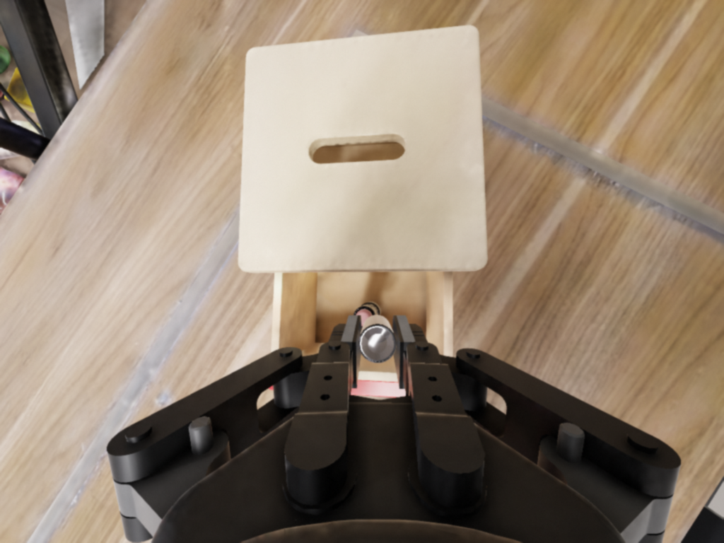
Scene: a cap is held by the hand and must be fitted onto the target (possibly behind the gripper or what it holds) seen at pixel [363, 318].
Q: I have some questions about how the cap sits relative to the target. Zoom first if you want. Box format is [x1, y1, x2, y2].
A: [330, 280, 430, 380]
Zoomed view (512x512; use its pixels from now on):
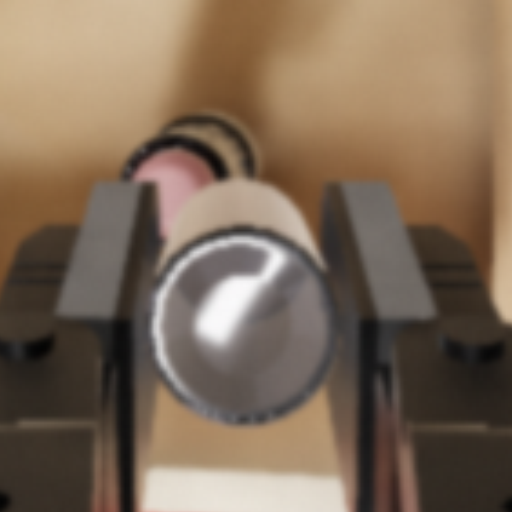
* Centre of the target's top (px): (170, 196)
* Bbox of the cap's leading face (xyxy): [167, 179, 310, 323]
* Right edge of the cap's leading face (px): (310, 251)
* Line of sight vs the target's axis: 8°
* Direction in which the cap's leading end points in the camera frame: [0.05, 0.08, 1.00]
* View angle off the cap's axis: 7°
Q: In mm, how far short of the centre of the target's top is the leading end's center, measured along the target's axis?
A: Can't tell exactly when looking along the axis: about 0 to 17 mm. A look from the side would help.
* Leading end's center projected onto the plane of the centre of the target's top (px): (240, 248)
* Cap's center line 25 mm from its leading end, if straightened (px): (225, 276)
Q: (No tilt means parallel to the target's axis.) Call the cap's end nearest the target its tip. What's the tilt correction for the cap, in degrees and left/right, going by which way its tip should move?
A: 4° right
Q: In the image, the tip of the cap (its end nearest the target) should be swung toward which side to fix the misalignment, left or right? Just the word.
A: right
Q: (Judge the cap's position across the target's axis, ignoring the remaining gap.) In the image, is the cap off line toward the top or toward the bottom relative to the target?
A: Toward the bottom
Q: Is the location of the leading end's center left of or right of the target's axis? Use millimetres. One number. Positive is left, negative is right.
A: -9.3
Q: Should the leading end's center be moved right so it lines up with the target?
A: No
